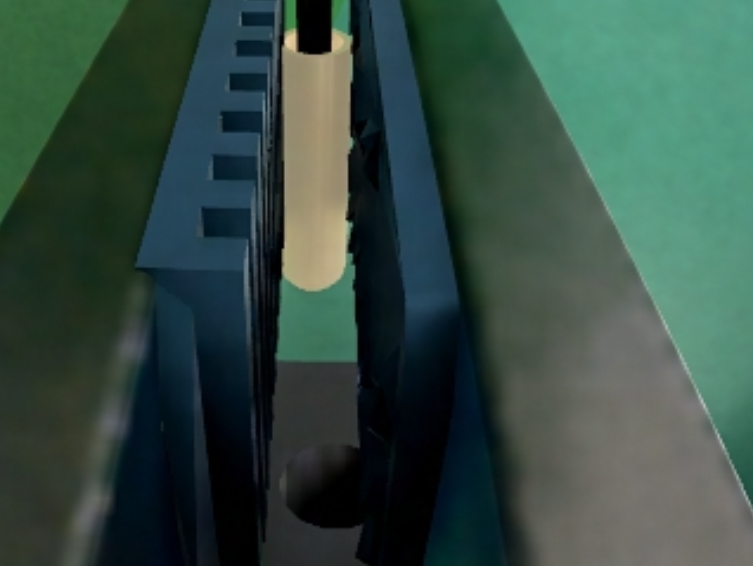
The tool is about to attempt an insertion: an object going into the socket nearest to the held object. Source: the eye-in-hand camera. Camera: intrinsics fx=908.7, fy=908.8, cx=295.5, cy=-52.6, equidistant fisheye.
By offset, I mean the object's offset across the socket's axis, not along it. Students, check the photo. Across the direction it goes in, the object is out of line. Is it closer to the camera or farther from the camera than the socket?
Farther

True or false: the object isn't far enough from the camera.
False

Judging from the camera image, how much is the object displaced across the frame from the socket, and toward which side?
2.8 mm toward the left
